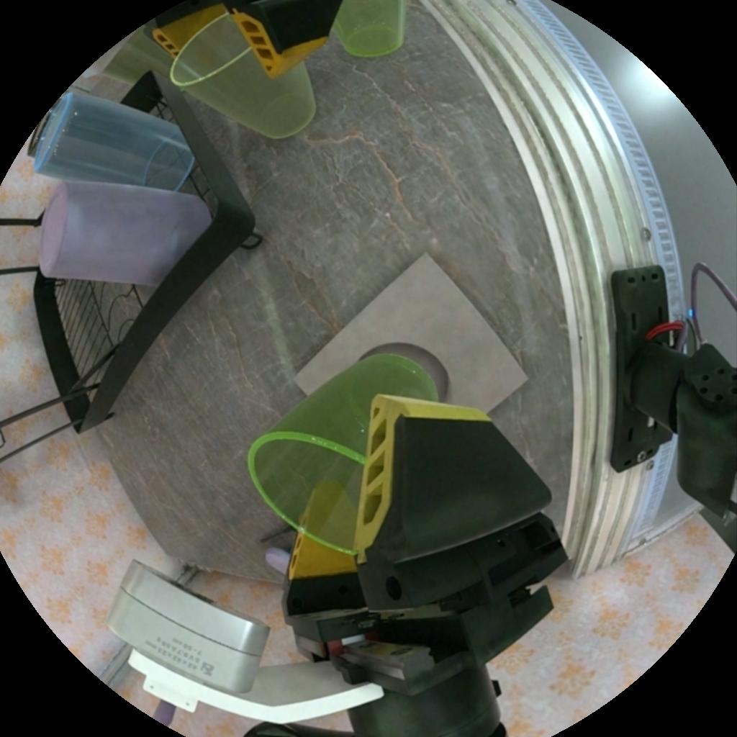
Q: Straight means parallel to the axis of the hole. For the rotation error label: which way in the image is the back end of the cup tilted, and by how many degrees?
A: Left, 9°
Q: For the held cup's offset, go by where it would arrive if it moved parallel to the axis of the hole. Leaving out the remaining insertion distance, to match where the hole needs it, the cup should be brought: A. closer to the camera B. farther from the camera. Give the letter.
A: B
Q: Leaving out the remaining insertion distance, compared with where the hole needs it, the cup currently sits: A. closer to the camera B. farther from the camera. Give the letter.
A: A
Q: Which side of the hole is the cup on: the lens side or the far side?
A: the lens side
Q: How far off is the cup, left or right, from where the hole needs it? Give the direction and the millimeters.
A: 4.2 mm left
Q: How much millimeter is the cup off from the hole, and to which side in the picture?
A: 4.2 mm to the left
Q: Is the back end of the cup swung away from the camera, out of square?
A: Yes
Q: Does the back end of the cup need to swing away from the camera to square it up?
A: No
